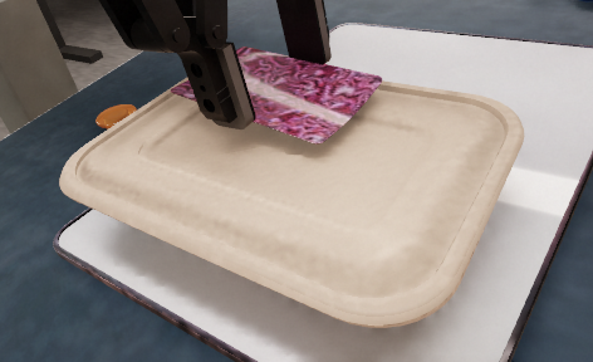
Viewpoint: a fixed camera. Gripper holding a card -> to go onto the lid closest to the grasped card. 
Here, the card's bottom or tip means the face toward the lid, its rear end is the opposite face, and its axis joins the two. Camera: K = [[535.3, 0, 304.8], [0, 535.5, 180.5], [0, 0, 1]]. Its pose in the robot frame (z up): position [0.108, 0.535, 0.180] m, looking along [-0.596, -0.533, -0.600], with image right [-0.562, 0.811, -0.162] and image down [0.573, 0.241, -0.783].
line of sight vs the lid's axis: 57 deg
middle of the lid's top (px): [281, 144]
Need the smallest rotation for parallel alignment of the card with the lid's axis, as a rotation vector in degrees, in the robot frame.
[6, 1, 0]
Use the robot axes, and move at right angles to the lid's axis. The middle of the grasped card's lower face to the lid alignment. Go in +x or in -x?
+x
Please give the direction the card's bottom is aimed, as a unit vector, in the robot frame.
[0.02, -0.10, -0.99]
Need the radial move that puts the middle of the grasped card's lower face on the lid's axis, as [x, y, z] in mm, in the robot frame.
[25.4, 18.5, 0.0]
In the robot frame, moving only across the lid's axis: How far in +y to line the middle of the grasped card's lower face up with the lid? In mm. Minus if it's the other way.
18.5
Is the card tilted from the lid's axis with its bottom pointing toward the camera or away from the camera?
away
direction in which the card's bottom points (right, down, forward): [0.07, 0.76, 0.64]
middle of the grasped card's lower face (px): [277, 89]
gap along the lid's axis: 11.0 mm
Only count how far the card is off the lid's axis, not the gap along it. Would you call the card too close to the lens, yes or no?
No
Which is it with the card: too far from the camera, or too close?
Too far from the camera, 31.2 mm.
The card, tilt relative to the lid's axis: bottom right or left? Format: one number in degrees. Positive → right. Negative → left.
-5
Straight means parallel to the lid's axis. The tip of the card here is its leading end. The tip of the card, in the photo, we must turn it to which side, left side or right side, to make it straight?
right
